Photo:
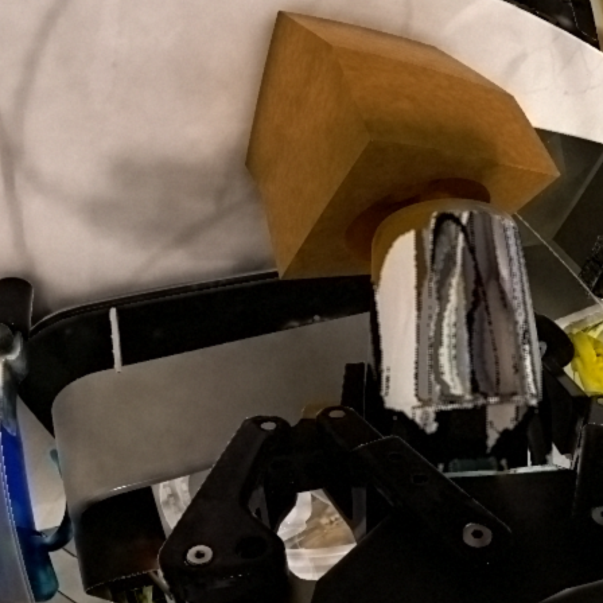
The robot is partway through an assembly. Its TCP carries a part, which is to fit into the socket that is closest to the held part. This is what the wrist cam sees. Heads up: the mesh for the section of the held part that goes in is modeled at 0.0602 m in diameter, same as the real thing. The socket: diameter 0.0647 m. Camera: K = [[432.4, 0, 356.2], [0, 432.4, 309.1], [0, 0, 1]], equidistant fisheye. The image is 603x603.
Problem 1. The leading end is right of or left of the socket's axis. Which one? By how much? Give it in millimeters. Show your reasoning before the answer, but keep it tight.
Leading end at [444, 228], socket at [418, 224]
Gap along the axis ≈ 8.4 mm
Pushed straight in, it lands at [437, 211]
Its miss has a component of 22.9 px right
Scale that way ≈ 2.43 px/mm
Offset = 22.9 / 2.43 = 9.4 mm
Answer: 9.4 mm right

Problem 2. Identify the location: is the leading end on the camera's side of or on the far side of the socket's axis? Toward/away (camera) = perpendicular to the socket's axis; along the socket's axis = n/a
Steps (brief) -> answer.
Leading end at [444, 228], socket at [418, 224]
Gap along the axis ≈ 8.4 mm
Pushed straight in, it lands at [437, 211]
Its miss has a component of 5.9 px towards the camera
Scale that way ≈ 1.07 px/mm
Offset = 5.9 / 1.07 = 5.5 mm
Answer: Camera's side

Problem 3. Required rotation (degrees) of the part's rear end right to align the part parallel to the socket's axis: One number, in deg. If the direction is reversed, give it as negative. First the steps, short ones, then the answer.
Leading end at [444, 228]
50 mm back along its center line: [453, 355]
If it were straight, that would be at [489, 348]
The difference has a component of 36.4 px left
At about 2.74 px/mm, that's 36.4 / 2.74 = 13.3 mm
Its rear end leans asin(13.3 / 50) = 15° that way, so its leading end points right
Answer: 15

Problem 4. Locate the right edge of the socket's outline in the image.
[490, 197]

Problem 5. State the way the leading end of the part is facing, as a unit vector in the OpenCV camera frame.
[-0.01, -0.97, 0.26]

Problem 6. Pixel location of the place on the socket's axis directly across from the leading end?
[425, 242]
